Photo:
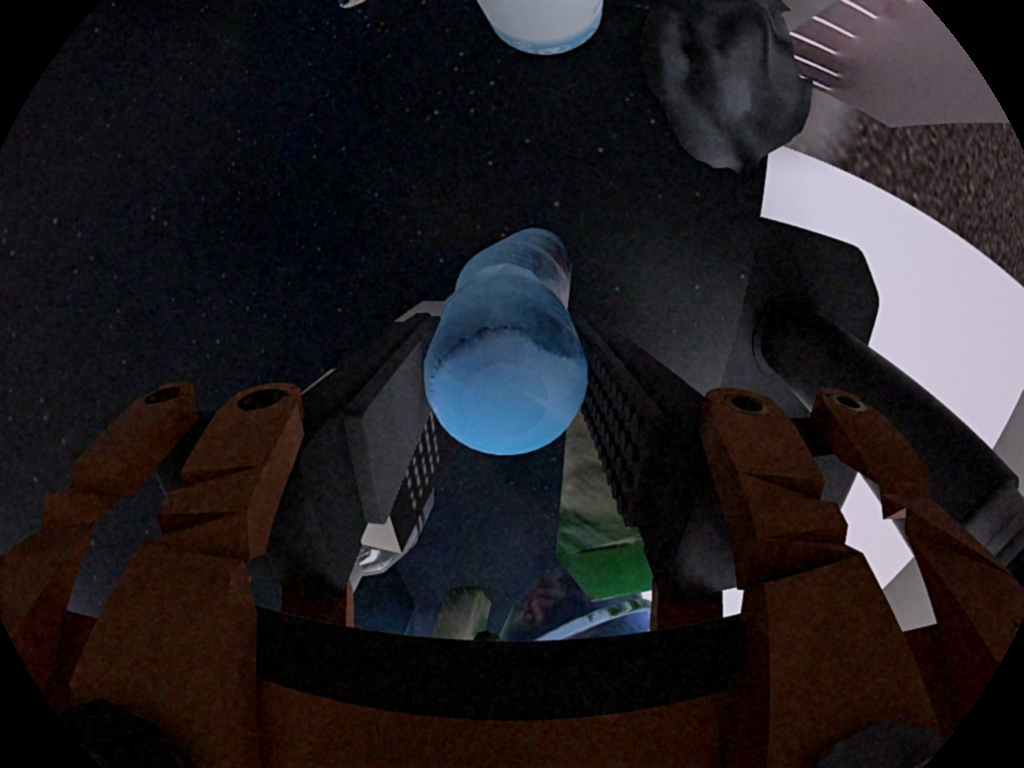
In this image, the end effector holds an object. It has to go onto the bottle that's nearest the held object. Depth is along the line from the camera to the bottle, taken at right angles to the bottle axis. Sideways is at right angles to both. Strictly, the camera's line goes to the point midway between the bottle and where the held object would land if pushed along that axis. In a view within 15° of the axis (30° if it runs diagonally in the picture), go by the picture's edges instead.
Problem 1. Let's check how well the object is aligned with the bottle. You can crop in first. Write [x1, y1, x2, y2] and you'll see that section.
[370, 210, 640, 480]
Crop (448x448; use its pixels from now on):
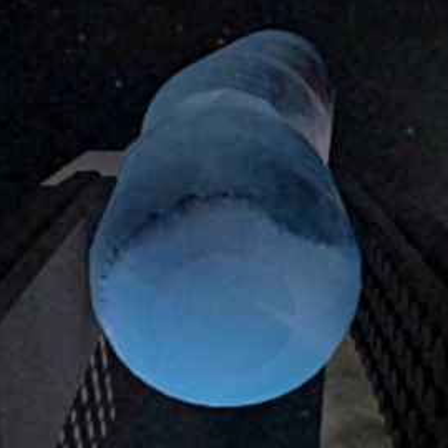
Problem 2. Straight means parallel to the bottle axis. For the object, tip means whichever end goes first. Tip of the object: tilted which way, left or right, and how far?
10° to the left
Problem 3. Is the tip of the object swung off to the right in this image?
No.
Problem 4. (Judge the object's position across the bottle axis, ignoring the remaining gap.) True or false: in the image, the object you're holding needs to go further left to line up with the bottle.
True
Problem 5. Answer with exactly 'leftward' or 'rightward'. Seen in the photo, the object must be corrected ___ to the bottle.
leftward
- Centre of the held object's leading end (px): [226, 217]
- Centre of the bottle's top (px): [197, 203]
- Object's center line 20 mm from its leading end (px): [225, 272]
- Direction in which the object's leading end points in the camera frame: [-0.01, -0.49, 0.87]
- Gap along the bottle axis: 6 mm
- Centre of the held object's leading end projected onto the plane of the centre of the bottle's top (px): [231, 206]
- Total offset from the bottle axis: 6 mm
